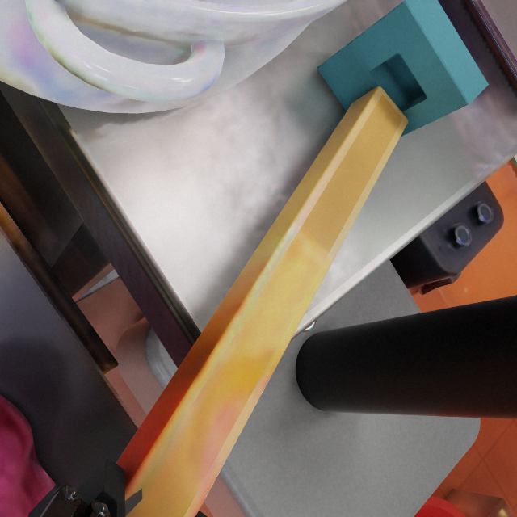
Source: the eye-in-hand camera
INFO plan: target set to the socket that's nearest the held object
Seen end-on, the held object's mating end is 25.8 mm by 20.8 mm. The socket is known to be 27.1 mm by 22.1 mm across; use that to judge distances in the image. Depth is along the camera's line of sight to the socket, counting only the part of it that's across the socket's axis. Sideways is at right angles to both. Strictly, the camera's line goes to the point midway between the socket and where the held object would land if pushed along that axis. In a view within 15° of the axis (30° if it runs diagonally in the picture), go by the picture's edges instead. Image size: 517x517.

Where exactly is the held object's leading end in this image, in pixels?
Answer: (380, 110)

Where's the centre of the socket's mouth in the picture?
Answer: (397, 84)

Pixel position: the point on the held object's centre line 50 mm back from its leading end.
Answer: (346, 168)

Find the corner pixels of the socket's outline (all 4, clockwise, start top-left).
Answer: (369, 71), (398, 52), (428, 98), (397, 114)

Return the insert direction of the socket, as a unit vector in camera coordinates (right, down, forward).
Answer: [0.64, -0.60, 0.48]

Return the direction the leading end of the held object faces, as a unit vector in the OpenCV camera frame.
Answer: [0.45, -0.70, 0.55]

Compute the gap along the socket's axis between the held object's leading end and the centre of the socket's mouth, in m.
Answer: 0.003 m

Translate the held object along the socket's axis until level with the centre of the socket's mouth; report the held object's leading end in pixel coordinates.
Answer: (383, 108)

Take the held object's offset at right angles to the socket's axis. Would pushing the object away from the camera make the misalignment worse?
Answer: Yes

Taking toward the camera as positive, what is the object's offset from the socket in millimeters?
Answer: -17 mm

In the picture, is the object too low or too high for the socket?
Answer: It's too low in the picture.

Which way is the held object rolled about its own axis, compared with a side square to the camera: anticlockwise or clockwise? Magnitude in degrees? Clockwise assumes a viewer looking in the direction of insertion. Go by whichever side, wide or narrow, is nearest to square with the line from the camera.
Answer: clockwise, 24°

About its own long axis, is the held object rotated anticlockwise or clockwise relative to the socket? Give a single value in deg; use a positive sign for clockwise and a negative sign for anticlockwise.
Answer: 0

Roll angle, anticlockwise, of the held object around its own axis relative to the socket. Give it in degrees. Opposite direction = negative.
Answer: 0

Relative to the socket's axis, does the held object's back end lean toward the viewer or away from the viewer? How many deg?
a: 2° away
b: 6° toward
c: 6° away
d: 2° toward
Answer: b
